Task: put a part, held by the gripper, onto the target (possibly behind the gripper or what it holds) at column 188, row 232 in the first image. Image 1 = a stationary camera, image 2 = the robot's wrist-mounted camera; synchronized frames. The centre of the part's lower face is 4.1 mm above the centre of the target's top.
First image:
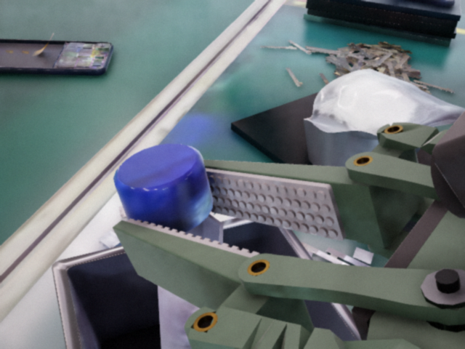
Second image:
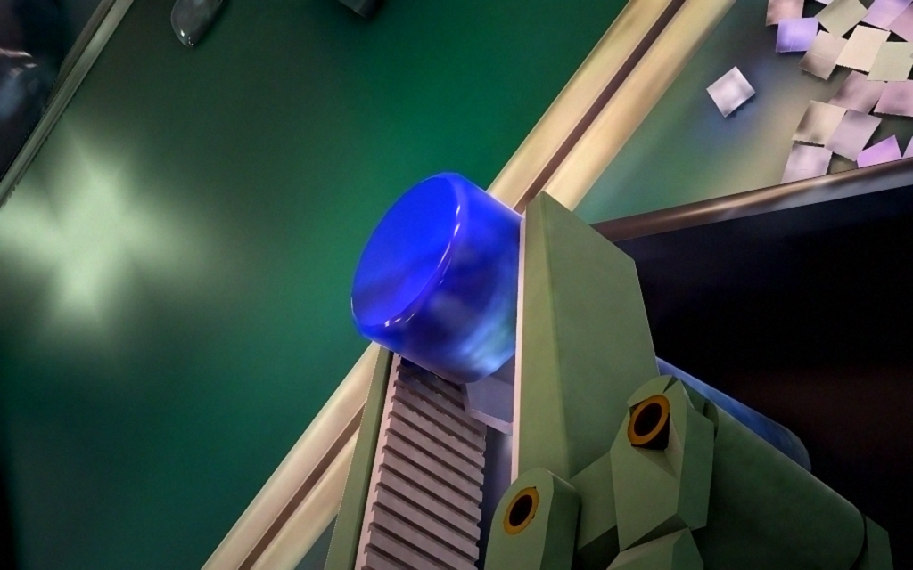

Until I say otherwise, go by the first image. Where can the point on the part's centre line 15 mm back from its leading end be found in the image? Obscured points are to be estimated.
(161, 178)
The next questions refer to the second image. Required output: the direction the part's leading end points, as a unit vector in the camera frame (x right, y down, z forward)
[0.75, 0.44, 0.49]
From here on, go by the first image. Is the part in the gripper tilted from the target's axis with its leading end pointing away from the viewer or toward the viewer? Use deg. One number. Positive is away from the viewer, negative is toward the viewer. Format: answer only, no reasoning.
-5
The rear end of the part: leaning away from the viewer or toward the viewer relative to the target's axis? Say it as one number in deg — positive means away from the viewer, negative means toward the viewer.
5
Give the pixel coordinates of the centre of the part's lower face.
(171, 209)
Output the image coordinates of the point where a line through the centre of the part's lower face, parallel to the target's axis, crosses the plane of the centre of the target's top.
(171, 217)
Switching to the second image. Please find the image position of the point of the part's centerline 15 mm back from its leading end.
(430, 266)
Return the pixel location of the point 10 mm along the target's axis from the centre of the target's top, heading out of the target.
(479, 342)
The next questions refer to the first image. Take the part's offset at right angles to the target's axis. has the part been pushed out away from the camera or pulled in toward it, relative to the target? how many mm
pushed out away from the camera, 8.8 mm
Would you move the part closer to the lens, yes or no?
Yes
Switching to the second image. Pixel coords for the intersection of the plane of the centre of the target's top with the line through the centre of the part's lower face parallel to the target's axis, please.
(503, 308)
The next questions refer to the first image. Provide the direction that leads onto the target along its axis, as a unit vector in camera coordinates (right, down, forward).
[-0.05, 0.80, 0.60]
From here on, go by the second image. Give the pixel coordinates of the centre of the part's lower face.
(489, 301)
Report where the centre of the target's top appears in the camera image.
(513, 358)
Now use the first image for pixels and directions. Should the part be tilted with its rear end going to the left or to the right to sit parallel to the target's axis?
right
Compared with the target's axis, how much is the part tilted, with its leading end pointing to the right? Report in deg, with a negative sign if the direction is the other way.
13
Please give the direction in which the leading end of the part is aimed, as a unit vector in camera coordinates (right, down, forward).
[0.18, 0.83, 0.53]
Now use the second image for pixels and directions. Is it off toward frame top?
Yes
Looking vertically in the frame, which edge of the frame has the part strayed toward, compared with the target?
The top edge
